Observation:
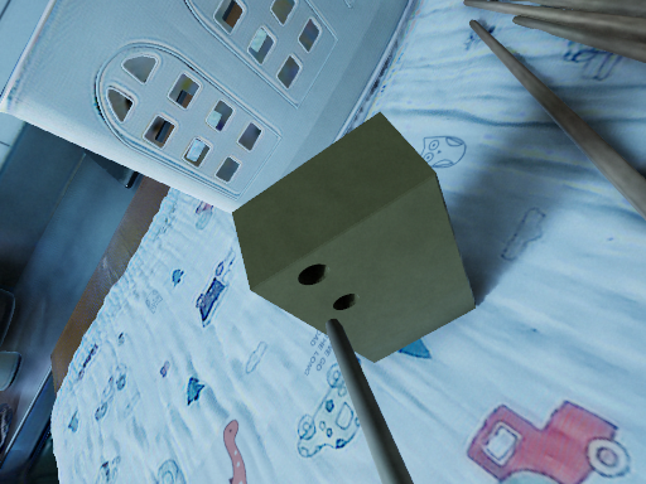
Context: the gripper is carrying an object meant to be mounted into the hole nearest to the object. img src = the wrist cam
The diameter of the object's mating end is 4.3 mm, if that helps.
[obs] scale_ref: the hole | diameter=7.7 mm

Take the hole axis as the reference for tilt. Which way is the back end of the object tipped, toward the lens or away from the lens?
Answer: Toward the lens
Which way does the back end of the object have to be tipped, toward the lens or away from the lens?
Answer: Away from the lens
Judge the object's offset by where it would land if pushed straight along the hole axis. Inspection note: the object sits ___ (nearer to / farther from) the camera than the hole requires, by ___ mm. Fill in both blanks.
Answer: Farther from, 1 mm
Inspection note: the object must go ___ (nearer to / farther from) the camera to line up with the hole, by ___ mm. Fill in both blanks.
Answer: Nearer to, 1 mm
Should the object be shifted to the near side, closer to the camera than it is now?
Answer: Yes
